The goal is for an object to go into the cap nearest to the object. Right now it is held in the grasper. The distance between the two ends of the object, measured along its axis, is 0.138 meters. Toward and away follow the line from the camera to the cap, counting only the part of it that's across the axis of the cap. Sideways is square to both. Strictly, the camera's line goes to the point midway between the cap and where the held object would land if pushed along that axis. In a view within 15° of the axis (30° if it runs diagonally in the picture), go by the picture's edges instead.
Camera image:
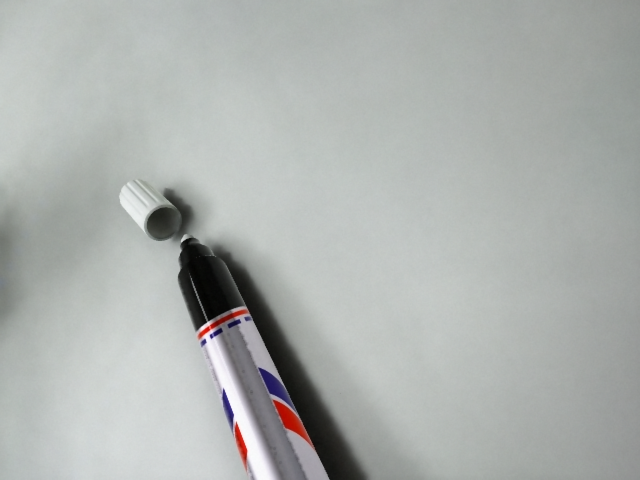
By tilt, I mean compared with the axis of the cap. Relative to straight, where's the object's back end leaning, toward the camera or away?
It's leaning away from the camera.

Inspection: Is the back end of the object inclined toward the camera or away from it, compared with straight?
The back end is inclined 2° away from the camera.

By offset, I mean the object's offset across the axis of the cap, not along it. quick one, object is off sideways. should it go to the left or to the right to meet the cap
to the left

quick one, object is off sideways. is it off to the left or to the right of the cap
to the right

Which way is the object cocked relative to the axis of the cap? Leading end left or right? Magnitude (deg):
Right, 13°

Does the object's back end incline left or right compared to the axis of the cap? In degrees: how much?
Left, 13°
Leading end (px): (185, 235)
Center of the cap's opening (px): (163, 223)
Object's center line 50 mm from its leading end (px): (231, 342)
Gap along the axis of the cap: 14.1 mm
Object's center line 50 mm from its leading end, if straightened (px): (261, 311)
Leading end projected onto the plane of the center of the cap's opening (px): (169, 219)
